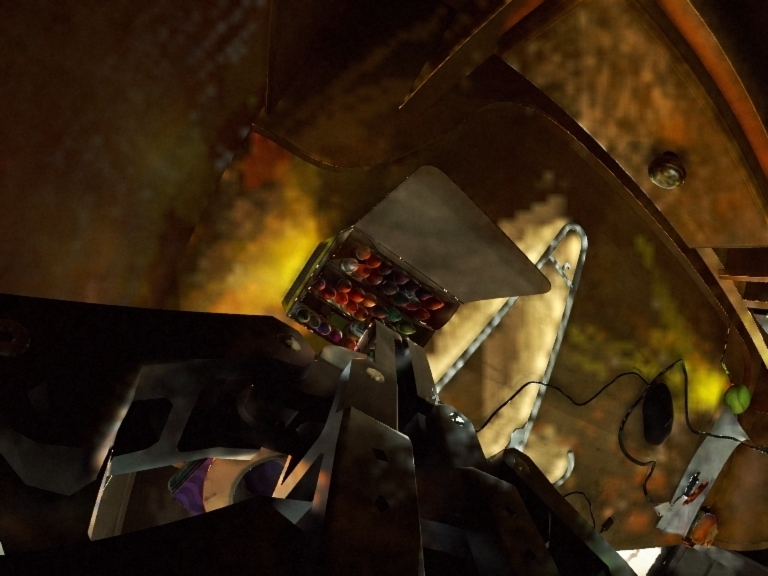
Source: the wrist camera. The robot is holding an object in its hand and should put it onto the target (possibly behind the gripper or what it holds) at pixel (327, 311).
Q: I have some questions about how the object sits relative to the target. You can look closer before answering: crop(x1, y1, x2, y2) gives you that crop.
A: crop(290, 280, 390, 380)
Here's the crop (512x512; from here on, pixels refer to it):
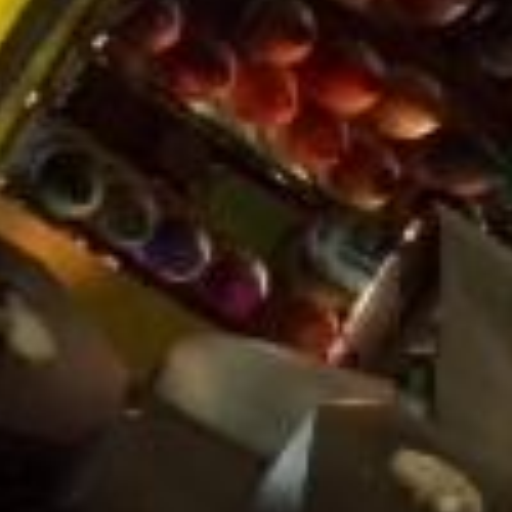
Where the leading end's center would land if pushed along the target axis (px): [196, 146]
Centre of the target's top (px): [190, 159]
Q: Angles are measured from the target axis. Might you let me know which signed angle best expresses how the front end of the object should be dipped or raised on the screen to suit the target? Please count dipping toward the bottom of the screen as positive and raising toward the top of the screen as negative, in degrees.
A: -5°
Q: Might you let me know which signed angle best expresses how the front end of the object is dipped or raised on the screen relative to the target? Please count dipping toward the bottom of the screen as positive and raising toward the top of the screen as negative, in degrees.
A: +5°
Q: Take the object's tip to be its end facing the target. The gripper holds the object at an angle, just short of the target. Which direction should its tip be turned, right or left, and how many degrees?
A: Left, 6 degrees
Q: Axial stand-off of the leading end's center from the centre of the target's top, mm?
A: Hard to tell from nearly end-on: roughly 74 to 105 mm. A side view would settle it.
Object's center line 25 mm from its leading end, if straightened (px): [407, 281]
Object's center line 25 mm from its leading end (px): [381, 257]
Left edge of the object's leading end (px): [307, 242]
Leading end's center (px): [344, 241]
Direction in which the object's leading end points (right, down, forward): [-0.20, 0.04, 0.98]
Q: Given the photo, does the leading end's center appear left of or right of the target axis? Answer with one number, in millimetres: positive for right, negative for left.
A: 1.1
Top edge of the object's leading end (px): [343, 204]
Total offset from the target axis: 2.2 mm
